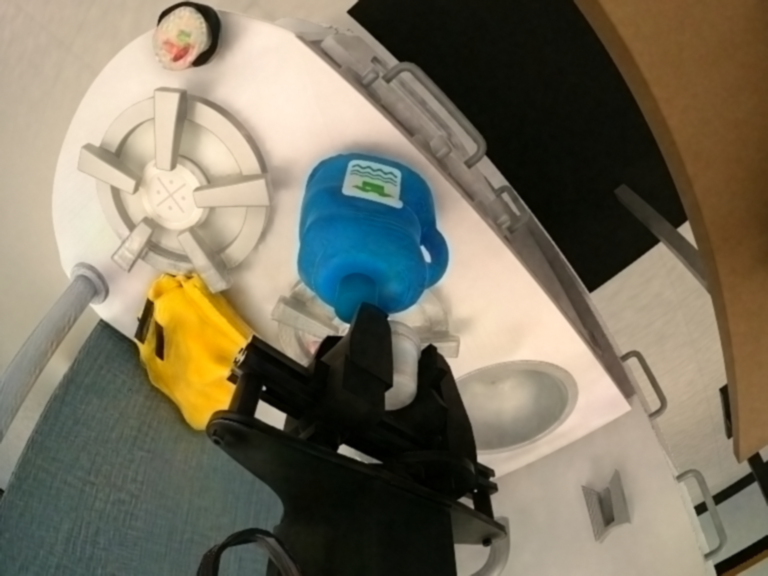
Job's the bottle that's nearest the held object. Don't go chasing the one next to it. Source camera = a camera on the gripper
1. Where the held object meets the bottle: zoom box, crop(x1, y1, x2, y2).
crop(310, 260, 480, 430)
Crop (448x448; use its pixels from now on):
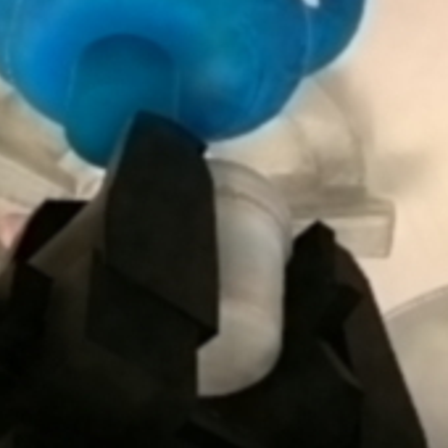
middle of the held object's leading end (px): (202, 224)
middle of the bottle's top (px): (119, 132)
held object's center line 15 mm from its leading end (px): (204, 300)
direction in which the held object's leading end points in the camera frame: [-0.02, -0.55, 0.83]
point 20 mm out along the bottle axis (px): (109, 238)
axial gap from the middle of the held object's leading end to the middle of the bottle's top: 3.0 mm
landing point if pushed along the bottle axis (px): (202, 210)
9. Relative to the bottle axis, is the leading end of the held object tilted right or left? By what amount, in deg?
1 degree left
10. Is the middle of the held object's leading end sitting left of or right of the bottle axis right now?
right
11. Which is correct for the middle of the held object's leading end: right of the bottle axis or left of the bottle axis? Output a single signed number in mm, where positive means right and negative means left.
12.0
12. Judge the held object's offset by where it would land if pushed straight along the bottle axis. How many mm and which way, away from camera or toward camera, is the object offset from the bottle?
13.9 mm away from the camera.
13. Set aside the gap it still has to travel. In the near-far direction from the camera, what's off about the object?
It's too far from the camera.
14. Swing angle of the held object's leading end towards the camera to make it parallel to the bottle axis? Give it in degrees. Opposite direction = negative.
3
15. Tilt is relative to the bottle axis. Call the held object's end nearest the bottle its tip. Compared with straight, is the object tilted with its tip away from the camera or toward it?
It's tilted with its tip away from the camera.
